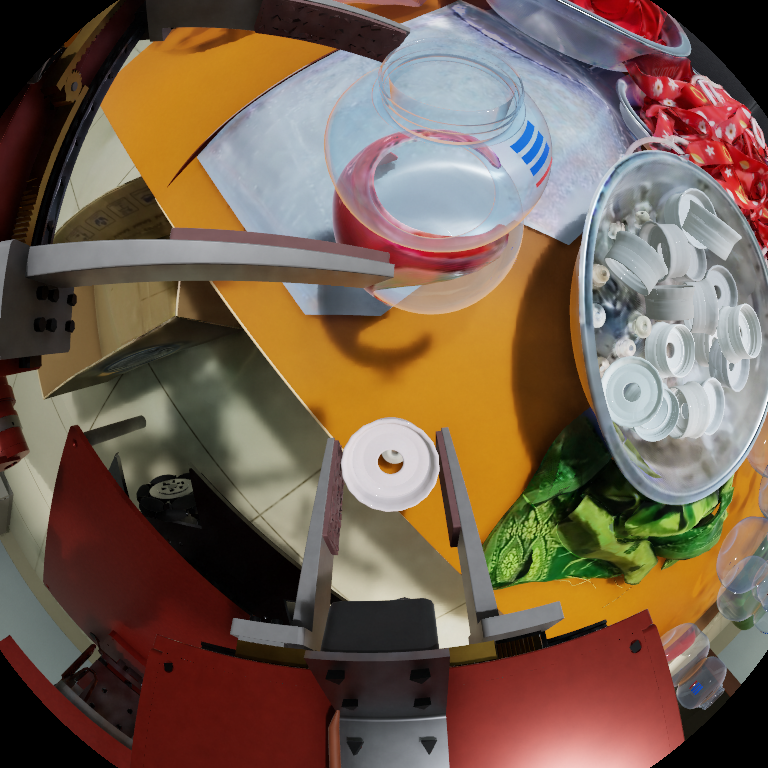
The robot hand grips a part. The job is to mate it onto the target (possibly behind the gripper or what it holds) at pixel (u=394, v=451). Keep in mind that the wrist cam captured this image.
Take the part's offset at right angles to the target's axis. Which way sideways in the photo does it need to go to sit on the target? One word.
right
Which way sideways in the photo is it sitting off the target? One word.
left
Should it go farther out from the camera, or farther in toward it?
Farther out from the camera, 7.1 mm.
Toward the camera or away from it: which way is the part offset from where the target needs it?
Toward
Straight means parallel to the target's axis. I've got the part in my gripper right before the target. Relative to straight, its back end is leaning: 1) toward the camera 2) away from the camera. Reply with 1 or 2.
1
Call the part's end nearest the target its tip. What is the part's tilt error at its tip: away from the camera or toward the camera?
The tip is off by 3° away from the camera.
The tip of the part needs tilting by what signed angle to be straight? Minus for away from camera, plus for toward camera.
+3°
